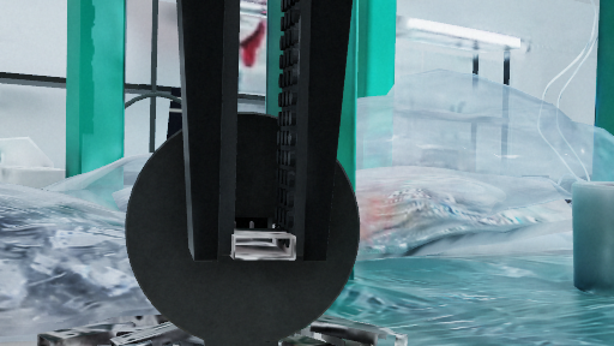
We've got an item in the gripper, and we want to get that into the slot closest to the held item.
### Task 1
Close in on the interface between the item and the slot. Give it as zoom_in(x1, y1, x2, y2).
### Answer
zoom_in(170, 170, 290, 290)
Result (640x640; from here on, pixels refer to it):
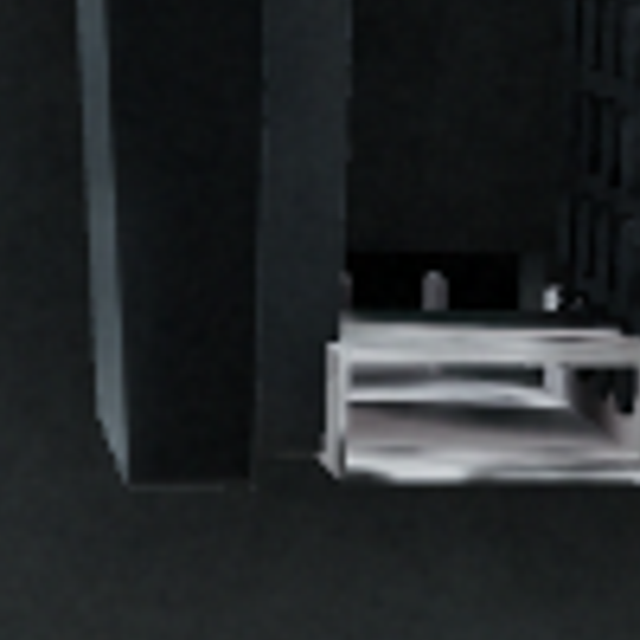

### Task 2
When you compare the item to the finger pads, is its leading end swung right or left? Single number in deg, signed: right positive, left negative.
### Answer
-1

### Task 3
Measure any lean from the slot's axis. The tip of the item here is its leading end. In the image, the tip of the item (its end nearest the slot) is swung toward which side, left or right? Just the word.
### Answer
left

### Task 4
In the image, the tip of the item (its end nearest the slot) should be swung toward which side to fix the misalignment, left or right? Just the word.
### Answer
right
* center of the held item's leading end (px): (383, 321)
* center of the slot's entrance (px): (394, 316)
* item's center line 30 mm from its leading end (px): (484, 404)
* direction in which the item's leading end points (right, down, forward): [-0.20, -0.03, 0.98]
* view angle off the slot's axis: 5°
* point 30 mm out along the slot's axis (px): (411, 385)
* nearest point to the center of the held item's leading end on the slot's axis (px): (395, 321)
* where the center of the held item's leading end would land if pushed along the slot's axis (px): (382, 316)
